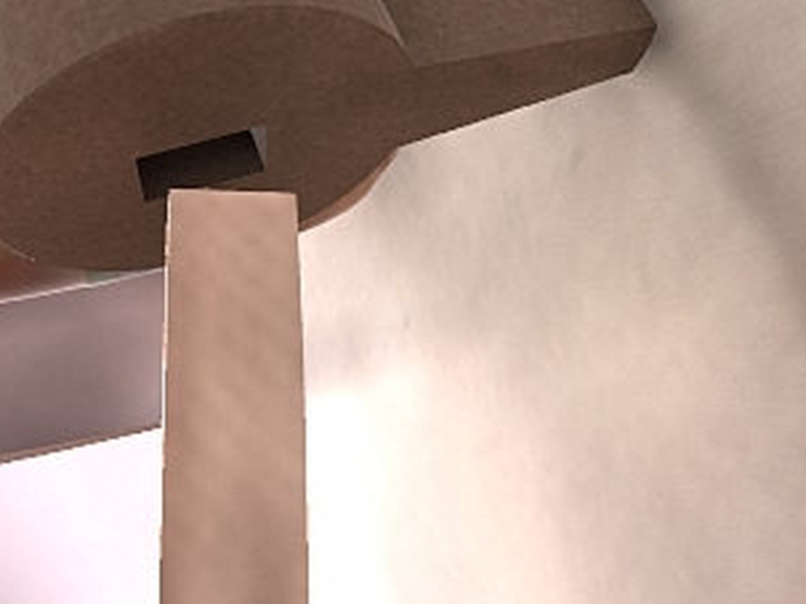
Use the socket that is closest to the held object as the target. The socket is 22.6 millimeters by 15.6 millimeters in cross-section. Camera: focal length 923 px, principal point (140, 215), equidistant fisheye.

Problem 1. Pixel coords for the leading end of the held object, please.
(229, 210)

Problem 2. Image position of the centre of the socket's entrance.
(203, 165)

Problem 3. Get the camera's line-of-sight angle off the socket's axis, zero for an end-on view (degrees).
61

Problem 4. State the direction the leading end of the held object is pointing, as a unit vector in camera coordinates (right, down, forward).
[0.03, -0.87, 0.48]

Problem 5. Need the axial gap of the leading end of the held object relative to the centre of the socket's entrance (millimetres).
15.2

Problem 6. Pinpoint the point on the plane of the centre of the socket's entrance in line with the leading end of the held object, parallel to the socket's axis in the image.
(203, 130)

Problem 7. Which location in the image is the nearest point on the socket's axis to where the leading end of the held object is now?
(227, 241)

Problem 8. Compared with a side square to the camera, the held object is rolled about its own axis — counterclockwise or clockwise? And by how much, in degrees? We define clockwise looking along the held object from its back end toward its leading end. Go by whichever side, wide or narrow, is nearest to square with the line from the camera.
6° clockwise

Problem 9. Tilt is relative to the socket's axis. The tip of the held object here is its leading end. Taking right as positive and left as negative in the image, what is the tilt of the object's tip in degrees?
15°

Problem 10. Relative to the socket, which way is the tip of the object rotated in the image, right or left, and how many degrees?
Right, 15 degrees

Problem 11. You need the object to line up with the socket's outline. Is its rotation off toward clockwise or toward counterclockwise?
It's off toward clockwise.

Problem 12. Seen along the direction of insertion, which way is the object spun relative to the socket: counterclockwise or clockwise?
It's spun clockwise.

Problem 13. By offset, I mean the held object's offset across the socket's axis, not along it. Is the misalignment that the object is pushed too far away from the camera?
No

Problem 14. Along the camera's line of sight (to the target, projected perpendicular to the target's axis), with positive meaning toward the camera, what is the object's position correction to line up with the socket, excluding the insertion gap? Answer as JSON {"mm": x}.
{"mm": -10.8}

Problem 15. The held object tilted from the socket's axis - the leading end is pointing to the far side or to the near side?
Far side

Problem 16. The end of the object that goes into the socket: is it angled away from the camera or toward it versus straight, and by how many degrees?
Away from the camera, 4°
